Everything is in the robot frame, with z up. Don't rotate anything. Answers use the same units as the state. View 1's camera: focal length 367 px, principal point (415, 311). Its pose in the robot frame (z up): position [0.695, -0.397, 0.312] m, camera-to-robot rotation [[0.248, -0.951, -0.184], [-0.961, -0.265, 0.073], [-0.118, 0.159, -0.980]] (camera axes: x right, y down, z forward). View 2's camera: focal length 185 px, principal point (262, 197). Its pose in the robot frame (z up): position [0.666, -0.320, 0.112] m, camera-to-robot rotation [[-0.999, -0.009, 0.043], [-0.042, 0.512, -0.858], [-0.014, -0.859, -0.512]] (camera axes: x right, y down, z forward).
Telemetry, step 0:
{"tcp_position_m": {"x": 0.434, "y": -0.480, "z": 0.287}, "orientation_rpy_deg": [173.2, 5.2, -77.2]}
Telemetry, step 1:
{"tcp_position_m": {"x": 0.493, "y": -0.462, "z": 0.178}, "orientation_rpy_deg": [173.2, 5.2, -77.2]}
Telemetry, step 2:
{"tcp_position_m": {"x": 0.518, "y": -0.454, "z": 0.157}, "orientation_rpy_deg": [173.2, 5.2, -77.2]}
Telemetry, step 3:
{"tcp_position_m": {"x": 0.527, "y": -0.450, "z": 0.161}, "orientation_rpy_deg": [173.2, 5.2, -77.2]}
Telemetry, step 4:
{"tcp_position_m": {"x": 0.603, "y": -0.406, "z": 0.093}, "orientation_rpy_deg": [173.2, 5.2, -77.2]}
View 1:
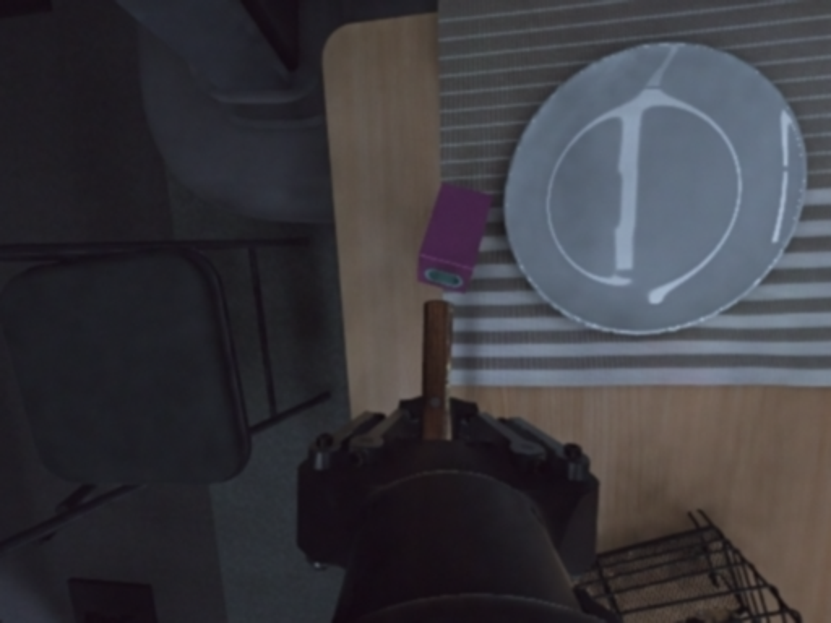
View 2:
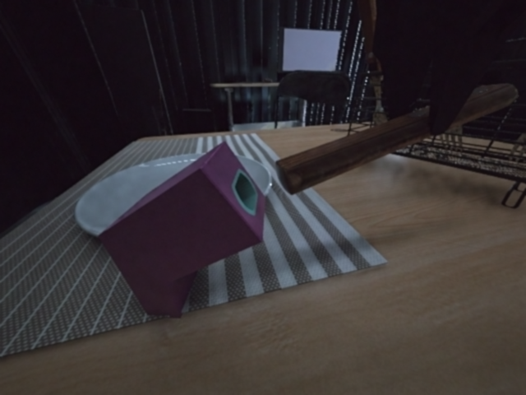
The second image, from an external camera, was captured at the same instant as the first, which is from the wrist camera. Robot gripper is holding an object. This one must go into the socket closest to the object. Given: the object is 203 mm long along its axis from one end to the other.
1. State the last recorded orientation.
[173.2, 5.2, -77.2]

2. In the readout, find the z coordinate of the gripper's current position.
0.093

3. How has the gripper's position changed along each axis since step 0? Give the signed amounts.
{"x": 0.169, "y": 0.074, "z": -0.194}
